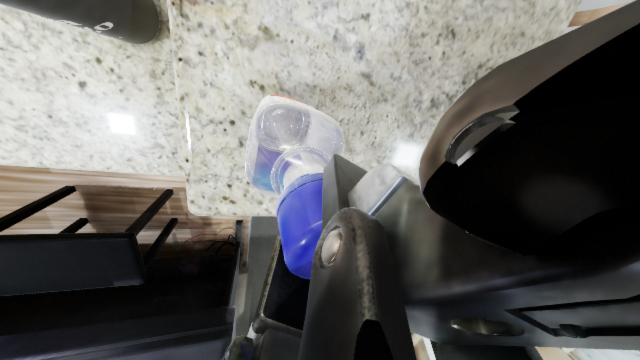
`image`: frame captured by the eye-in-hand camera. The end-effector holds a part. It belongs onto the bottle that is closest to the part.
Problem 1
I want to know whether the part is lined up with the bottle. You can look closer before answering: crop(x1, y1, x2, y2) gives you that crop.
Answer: crop(220, 160, 330, 270)
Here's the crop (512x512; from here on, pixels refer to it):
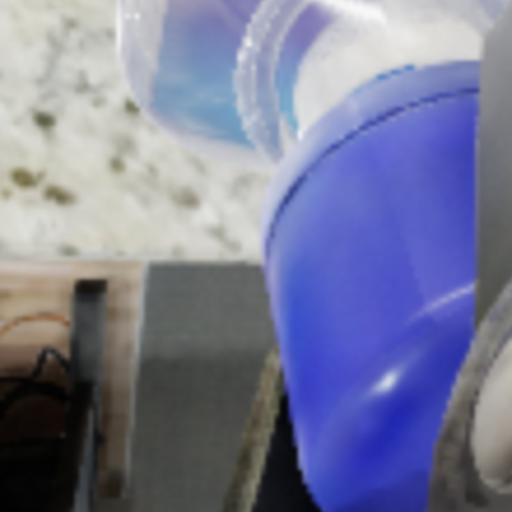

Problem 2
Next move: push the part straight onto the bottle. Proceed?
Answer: No. Swing the part's rear end 10° closer to the camera, pivoting on its leading end. Then push it straight on.
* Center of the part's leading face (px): (439, 206)
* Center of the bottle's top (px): (427, 170)
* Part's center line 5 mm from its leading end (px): (456, 247)
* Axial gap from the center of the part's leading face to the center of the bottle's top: 5 mm
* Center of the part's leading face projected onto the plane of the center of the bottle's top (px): (427, 174)
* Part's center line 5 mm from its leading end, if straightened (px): (453, 240)
